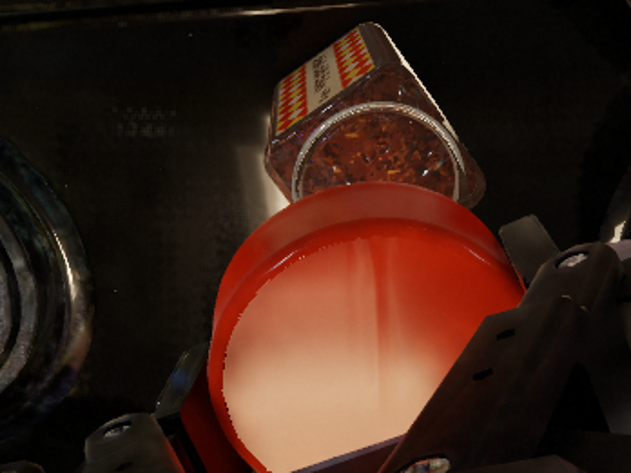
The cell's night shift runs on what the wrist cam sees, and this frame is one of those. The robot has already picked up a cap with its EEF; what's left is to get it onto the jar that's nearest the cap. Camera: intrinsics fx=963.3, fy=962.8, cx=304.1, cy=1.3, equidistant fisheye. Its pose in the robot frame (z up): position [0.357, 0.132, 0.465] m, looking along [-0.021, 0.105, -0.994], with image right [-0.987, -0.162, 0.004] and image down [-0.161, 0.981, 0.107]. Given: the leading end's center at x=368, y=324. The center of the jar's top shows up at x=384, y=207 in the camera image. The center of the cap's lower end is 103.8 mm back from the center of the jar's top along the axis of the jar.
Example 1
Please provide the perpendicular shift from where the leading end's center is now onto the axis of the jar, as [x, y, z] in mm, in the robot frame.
[-13.7, 9.7, 0.0]
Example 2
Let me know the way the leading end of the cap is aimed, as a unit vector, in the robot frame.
[0.01, 0.00, -1.00]
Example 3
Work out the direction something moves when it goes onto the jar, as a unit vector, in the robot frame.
[0.00, 0.00, -1.00]
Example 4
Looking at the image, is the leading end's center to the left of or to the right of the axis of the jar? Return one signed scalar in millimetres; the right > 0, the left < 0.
-9.2
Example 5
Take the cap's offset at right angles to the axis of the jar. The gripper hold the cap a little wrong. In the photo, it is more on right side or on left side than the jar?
Left side
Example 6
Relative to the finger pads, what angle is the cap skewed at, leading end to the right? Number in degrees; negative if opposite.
-3
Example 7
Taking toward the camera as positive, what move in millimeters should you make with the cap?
-14.0 mm
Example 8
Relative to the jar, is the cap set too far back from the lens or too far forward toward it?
Too far forward toward the lens, 14.0 mm.
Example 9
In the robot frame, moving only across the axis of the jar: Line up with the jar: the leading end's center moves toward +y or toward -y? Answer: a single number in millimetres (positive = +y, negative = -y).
9.7
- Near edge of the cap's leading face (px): x=336, y=182
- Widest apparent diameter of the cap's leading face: 304 px
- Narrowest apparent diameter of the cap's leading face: 268 px
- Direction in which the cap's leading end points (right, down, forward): [-0.01, -0.11, 0.99]
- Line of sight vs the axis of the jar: 19°
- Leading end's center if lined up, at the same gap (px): x=430, y=377
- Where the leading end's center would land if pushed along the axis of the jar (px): x=344, y=169
